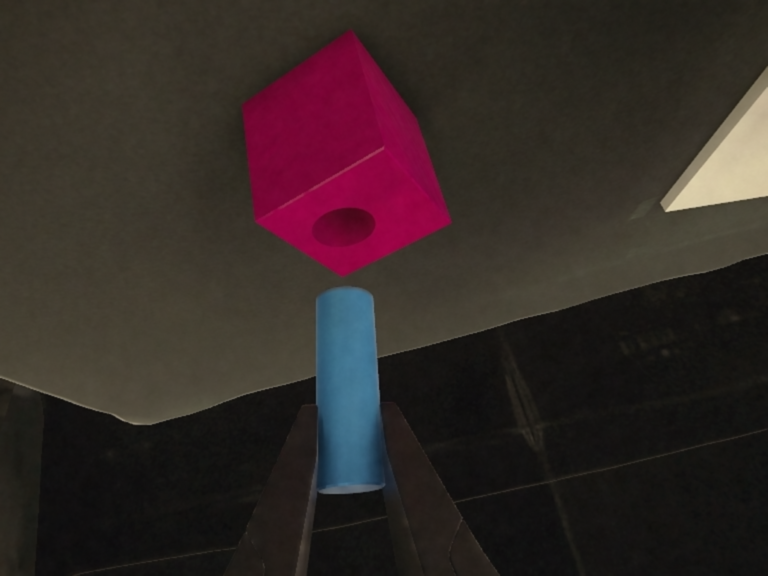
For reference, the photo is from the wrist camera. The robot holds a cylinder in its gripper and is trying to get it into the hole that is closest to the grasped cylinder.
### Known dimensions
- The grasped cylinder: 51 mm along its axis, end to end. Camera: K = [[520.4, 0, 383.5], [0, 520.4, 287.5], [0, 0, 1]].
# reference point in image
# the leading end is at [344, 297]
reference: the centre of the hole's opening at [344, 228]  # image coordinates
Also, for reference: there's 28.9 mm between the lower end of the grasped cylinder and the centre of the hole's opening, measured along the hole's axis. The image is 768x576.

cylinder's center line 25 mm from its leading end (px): [348, 383]
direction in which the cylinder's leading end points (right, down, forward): [-0.07, -0.88, 0.47]
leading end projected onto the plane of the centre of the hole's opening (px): [328, 216]
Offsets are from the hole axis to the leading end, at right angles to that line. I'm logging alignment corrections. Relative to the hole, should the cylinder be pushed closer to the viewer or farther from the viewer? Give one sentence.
It should be pushed farther from the viewer.
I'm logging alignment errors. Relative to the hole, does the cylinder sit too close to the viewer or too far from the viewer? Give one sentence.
It sits too close to the viewer.
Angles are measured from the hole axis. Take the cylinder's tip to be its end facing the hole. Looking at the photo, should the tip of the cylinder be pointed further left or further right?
It should be pointed further left.
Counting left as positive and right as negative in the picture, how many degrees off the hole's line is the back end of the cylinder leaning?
8°
